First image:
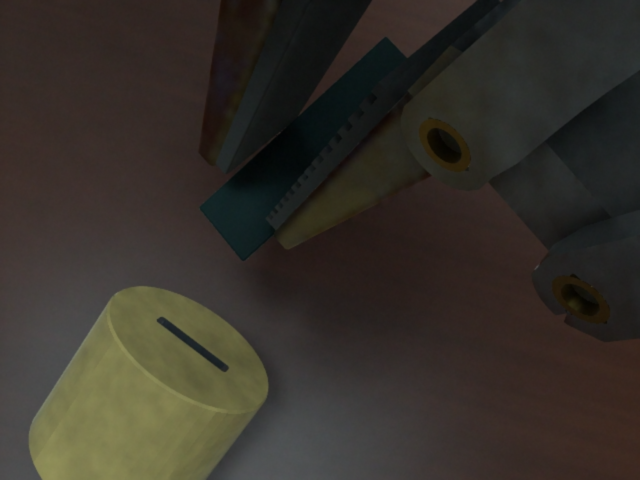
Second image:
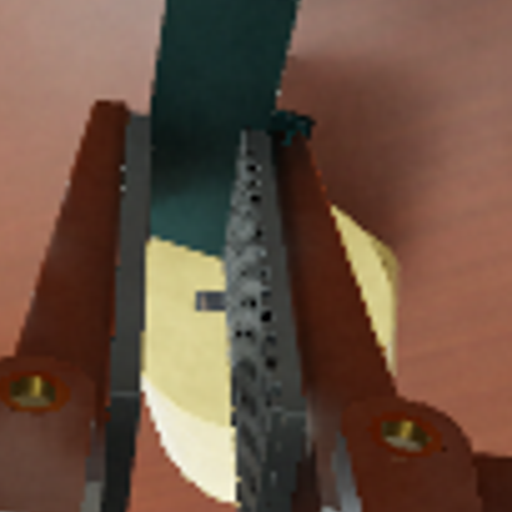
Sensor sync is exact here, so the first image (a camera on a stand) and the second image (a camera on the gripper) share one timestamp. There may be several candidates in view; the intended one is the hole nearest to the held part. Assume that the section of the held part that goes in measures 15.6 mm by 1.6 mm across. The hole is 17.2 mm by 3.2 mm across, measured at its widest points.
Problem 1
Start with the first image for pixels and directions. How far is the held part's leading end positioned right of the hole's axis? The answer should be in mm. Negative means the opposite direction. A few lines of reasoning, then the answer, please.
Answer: Leading end at (220, 234), hole at (192, 344)
Gap along the axis ≈ 26.2 mm
Pushed straight in, it lands at (158, 327)
Its miss has a component of 37.9 px left
Scale that way ≈ 4.47 px/mm
Offset = 37.9 / 4.47 = 8.5 mm
Answer: -8.5

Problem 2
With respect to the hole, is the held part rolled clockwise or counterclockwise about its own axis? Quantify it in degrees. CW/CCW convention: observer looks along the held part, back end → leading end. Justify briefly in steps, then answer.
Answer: Across its leading end, its midline runs from (198, 208) to (243, 262)
Matched to the hole, that would run from (196, 207) to (245, 262)
So it's rolled about 11° clockwise
Answer: 11° clockwise

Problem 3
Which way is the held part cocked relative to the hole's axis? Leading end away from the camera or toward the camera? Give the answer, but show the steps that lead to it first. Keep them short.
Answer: If it were straight, the held part would be seen about 71° from end-on
It's seen about 79° from end-on
Its back end leans 79 - 71 = 8° away from the camera, so its leading end points toward the camera
Answer: toward

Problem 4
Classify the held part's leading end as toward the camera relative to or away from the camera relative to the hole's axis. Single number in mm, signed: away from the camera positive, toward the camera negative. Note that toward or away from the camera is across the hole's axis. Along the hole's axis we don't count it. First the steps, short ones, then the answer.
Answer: The first image: leading end at (220, 234), hole at (192, 344)
The second image: leading end at (184, 245), hole at (256, 303)
Let g be the gap along the axis, d the offset away from the first image's camera, and s the offset to the right in the first image
s ≈ -8.5 mm
In the first image it looks 22.0 mm out along the axis: 0.89 g + 0.46 d + 0.01 s = 22.0
In the second image it looks 9.5 mm out along the axis: 0.43 g + 0.9 d - 0.06 s = 9.5
Solving: g = 26.1 mm, d = -2.5 mm
Answer: -2.5

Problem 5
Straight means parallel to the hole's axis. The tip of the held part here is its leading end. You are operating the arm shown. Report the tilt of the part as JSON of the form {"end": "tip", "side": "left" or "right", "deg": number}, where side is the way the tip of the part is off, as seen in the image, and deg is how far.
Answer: {"end": "tip", "side": "left", "deg": 13}

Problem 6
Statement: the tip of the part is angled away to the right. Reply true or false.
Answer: false

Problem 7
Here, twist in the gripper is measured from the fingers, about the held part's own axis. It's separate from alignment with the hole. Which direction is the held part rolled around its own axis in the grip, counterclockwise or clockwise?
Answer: clockwise
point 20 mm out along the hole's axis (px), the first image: (240, 276)
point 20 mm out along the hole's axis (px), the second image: (246, 244)
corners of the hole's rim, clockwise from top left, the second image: (202, 291), (312, 296), (311, 315), (200, 310)
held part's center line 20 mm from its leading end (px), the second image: (201, 156)
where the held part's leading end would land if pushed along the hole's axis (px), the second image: (203, 322)

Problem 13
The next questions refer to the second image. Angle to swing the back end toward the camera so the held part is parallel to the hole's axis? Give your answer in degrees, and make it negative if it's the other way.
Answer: 6

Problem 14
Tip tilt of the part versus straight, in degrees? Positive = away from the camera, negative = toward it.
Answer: -6°
